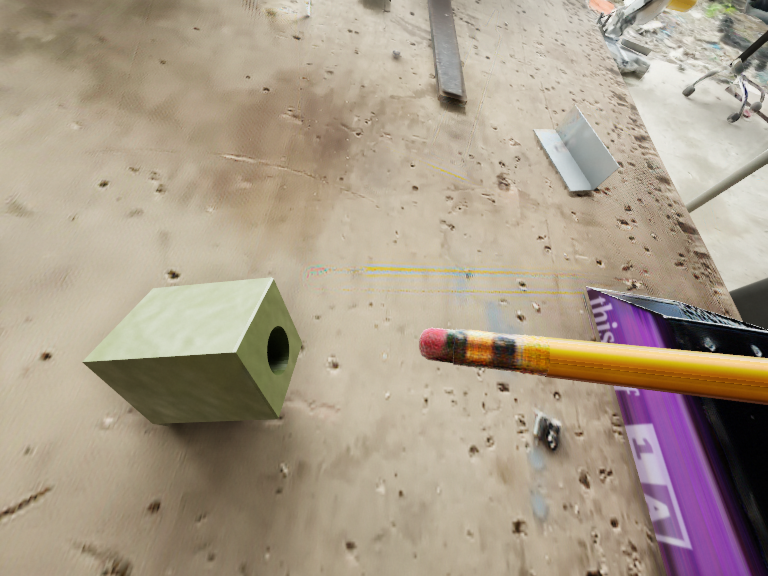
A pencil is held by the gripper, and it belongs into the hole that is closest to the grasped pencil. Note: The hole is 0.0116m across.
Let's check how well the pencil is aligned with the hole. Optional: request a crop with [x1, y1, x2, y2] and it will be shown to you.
[240, 160, 620, 540]
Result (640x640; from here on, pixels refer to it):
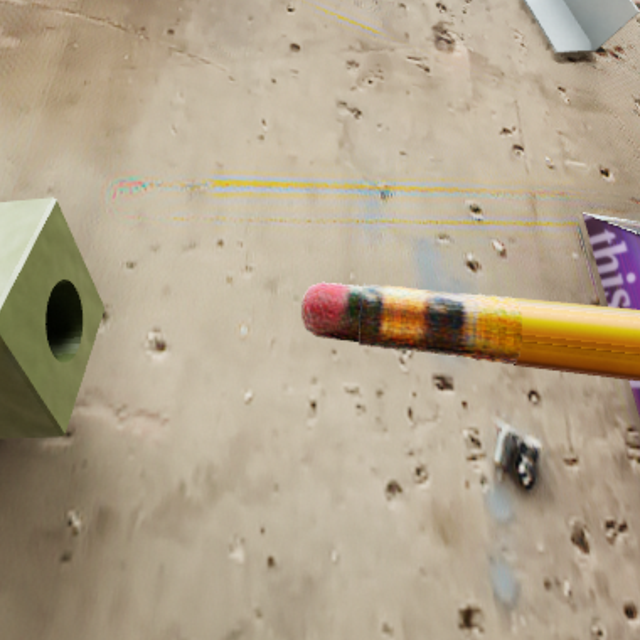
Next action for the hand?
Swing the pencil's tail end 10 deg up in the image and 7 deg away from the camera, pivoting on its leading end. Then push it straight in.
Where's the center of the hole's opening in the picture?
(65, 320)
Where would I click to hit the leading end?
(301, 307)
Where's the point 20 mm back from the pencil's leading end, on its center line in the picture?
(461, 325)
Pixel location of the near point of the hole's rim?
(45, 321)
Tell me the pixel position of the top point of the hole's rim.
(65, 279)
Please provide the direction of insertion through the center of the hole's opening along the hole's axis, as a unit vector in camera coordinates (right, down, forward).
[-0.99, 0.08, 0.12]
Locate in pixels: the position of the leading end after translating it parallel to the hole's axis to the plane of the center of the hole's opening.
(64, 322)
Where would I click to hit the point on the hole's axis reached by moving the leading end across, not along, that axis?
(301, 305)
